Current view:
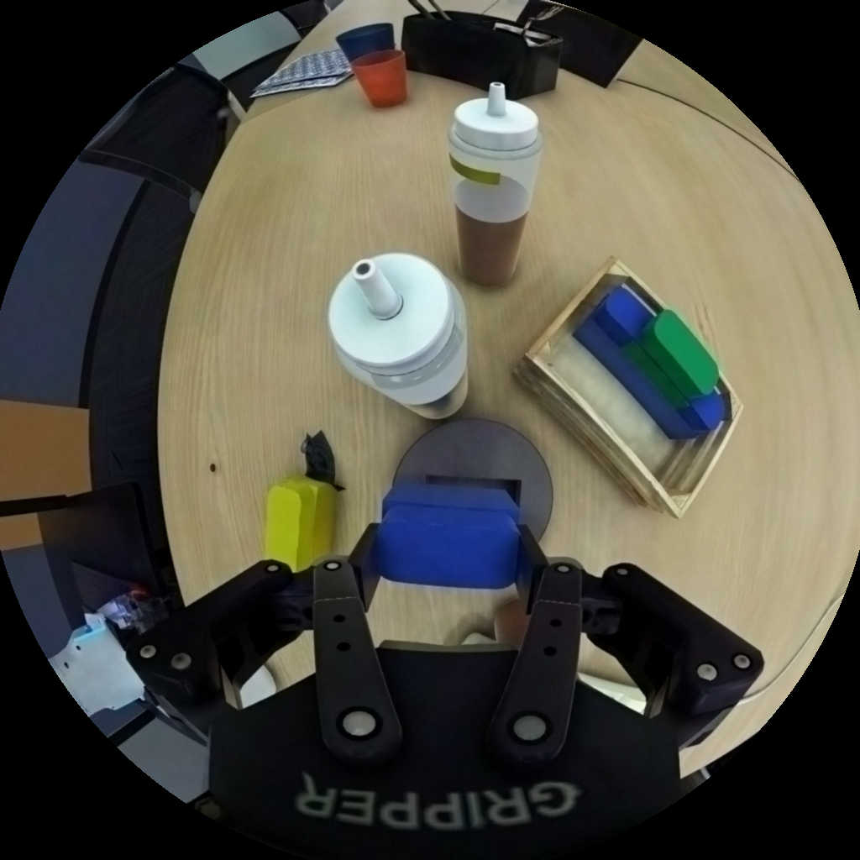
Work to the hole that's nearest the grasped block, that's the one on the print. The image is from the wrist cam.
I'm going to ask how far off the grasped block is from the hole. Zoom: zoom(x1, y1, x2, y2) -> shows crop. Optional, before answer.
zoom(330, 420, 550, 640)
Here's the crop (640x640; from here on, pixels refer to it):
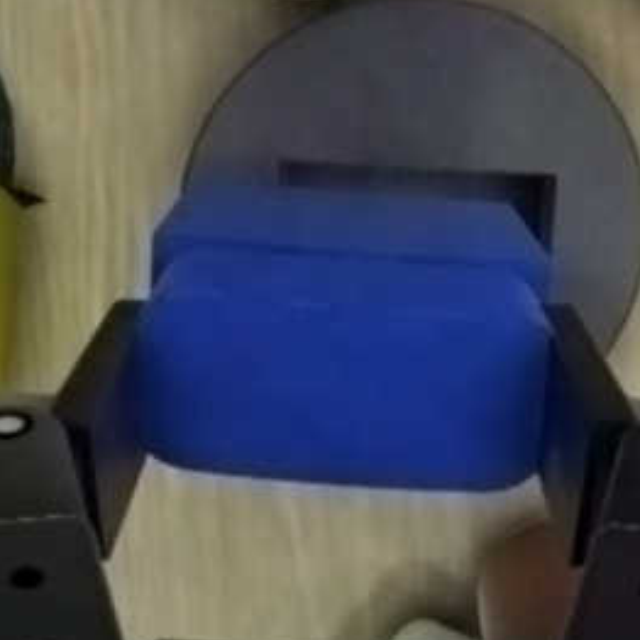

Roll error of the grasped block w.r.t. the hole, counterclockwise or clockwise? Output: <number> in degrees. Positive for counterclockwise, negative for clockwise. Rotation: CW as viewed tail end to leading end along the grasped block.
-1

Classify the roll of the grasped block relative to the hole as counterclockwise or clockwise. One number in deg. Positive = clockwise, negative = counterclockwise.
+1

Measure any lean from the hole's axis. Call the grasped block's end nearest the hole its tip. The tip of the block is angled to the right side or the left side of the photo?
It is angled to the left side.

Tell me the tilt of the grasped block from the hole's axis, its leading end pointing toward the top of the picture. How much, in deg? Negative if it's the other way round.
+5

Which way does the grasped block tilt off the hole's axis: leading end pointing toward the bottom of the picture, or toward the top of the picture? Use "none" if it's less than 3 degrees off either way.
up
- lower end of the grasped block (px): (345, 267)
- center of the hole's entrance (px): (414, 237)
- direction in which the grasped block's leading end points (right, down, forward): [0.06, -0.06, 1.00]
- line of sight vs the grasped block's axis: 18 degrees

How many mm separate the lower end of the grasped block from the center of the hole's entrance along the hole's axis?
Can't tell exactly from nearly end-on: probably 13 to 35 mm. A look from the side would settle it.
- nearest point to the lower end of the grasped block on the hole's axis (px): (416, 267)
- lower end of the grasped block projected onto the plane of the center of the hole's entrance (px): (353, 237)
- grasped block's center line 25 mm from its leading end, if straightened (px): (336, 300)
